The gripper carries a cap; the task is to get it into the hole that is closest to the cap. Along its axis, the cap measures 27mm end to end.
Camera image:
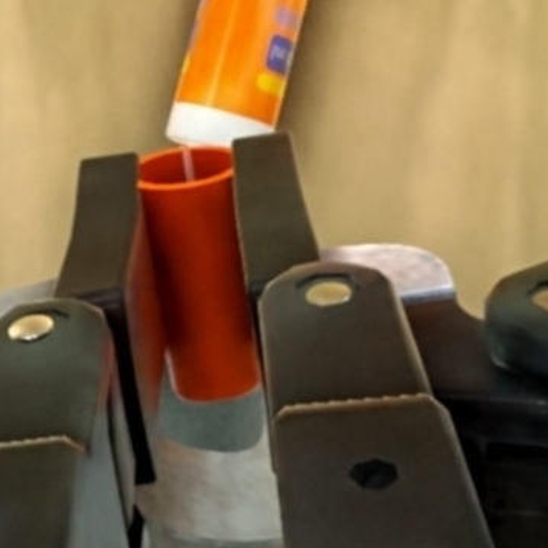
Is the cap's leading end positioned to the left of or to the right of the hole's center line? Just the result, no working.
Right
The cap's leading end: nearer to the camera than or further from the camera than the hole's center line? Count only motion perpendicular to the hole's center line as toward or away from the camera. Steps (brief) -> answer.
Leading end at [216, 381], hole at [203, 403]
Gap along the axis ≈ 5.3 mm
Pushed straight in, it lands at [206, 413]
Its miss has a component of 8.9 px nearer to the camera
Scale that way ≈ 5.67 px/mm
Offset = 8.9 / 5.67 = 1.6 mm
So: Nearer
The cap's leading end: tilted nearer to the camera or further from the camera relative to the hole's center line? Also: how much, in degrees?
Nearer, 11°
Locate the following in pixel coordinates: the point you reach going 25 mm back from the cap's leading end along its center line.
[187, 185]
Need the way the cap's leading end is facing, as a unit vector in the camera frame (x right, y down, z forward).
[0.15, 0.97, 0.20]
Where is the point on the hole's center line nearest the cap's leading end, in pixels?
[213, 371]
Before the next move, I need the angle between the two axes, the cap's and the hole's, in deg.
26°
